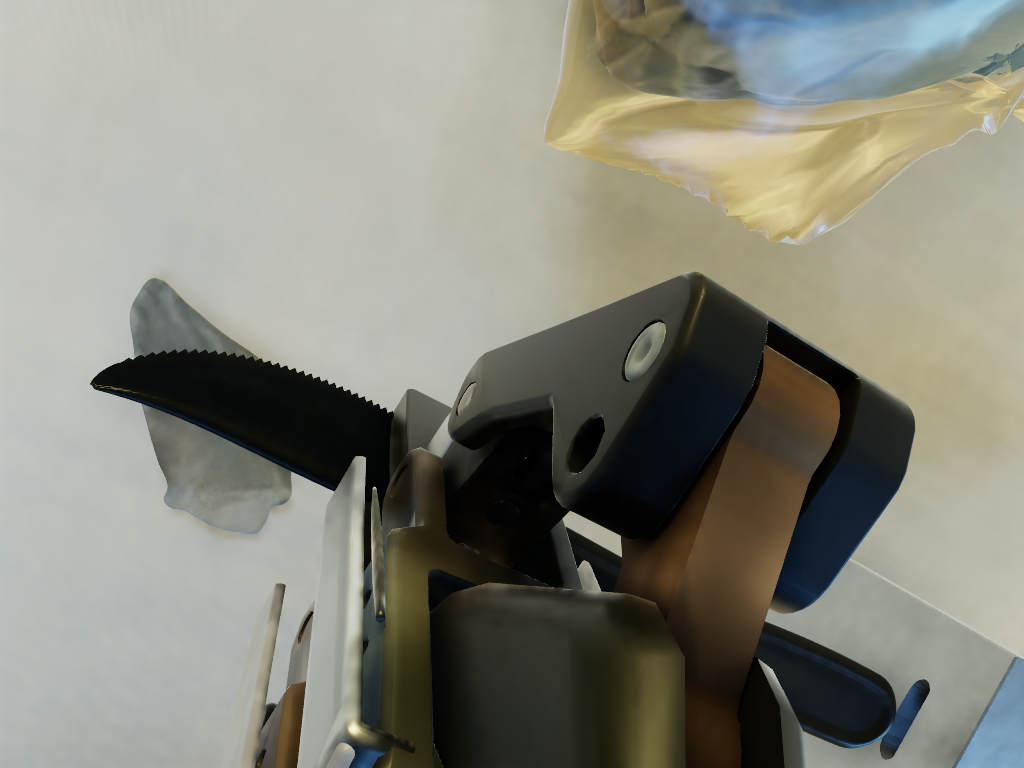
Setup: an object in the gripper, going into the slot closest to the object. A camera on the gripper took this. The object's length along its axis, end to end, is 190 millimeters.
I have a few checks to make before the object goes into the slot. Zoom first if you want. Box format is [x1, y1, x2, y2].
[760, 508, 1020, 768]
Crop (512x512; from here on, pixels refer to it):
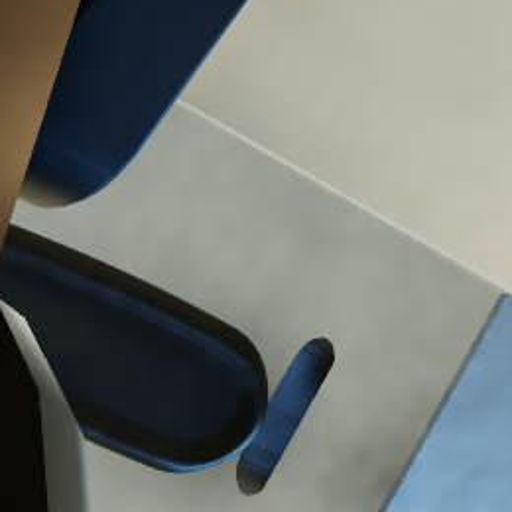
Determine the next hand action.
Shift the object 2.7 mm up in the image and 4.9 mm away from the camera. Then slide it straight in.
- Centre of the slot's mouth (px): (282, 414)
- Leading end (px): (254, 425)
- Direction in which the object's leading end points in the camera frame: [0.85, 0.46, 0.25]
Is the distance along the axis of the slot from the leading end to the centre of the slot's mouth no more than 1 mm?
No
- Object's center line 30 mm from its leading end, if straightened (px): (63, 334)
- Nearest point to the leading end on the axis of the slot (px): (233, 390)
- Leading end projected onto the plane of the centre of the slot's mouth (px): (304, 449)
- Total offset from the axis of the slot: 5.6 mm
